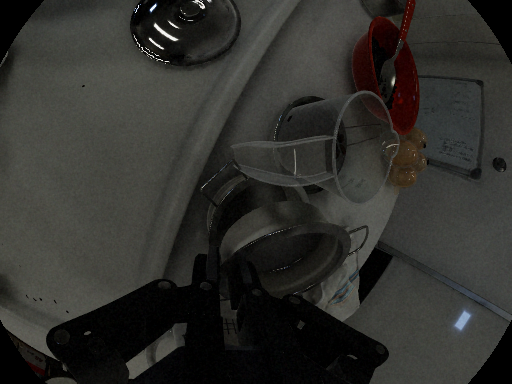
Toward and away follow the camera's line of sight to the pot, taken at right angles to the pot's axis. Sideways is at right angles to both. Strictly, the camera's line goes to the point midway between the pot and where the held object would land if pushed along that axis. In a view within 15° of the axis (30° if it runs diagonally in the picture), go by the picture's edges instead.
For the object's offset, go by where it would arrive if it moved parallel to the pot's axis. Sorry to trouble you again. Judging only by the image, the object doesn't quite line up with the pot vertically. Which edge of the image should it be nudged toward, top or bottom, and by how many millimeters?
Top, 2.3 mm
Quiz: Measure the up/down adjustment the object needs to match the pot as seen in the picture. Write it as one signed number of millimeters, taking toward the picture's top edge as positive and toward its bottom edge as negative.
+2.3 mm
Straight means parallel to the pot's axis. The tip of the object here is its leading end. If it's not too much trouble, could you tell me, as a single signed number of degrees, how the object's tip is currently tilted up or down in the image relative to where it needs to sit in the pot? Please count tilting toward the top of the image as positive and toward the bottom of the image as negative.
+21.2°
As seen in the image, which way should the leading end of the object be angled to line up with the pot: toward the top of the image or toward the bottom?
bottom
